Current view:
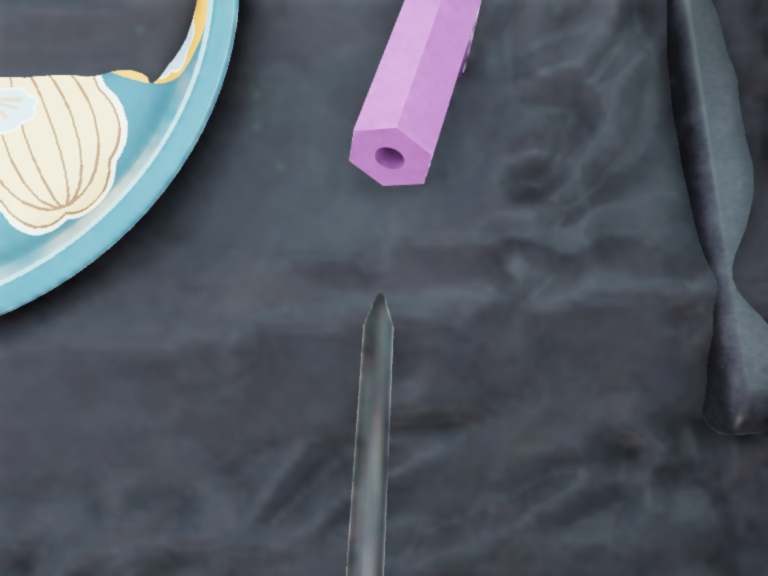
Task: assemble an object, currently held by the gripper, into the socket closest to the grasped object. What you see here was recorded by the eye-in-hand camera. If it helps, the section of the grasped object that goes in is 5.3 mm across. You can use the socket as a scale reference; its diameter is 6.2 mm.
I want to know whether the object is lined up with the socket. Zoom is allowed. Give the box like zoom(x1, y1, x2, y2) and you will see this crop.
zoom(230, 90, 650, 510)
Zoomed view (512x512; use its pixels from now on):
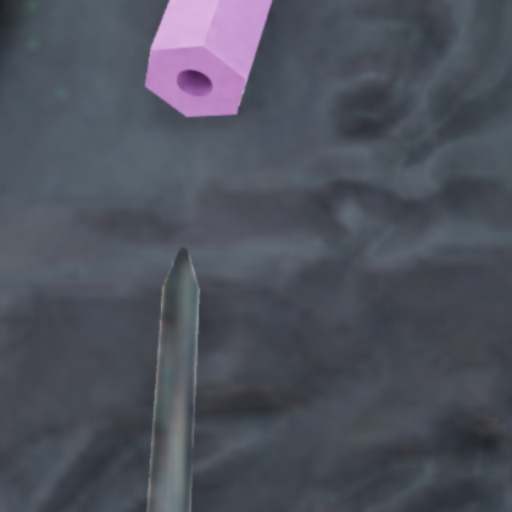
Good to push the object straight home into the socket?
Not yet. Swing the object's back end 11° left and 9° away from the camera, pivoting on its leading end. Move the object 6.6 mm left and 2.4 mm toward the camera. Then guide it straight in.
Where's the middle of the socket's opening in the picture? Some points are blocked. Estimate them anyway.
x=194, y=83
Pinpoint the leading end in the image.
x=183, y=250
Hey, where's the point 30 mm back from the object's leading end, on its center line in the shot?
x=172, y=436
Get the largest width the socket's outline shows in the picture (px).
38 px
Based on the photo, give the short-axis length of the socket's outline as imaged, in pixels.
24 px
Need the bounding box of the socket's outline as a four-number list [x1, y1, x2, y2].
[176, 69, 212, 96]
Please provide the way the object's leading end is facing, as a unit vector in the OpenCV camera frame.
[0.04, -0.80, 0.61]
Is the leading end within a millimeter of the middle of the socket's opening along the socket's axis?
No
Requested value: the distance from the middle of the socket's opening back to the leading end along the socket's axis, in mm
28.9 mm
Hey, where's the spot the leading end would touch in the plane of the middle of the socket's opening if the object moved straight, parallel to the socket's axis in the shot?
x=229, y=105
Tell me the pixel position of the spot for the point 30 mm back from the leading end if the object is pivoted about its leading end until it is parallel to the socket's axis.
x=123, y=438
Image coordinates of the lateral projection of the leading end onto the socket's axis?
x=143, y=228
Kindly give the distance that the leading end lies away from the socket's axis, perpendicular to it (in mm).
7.0 mm
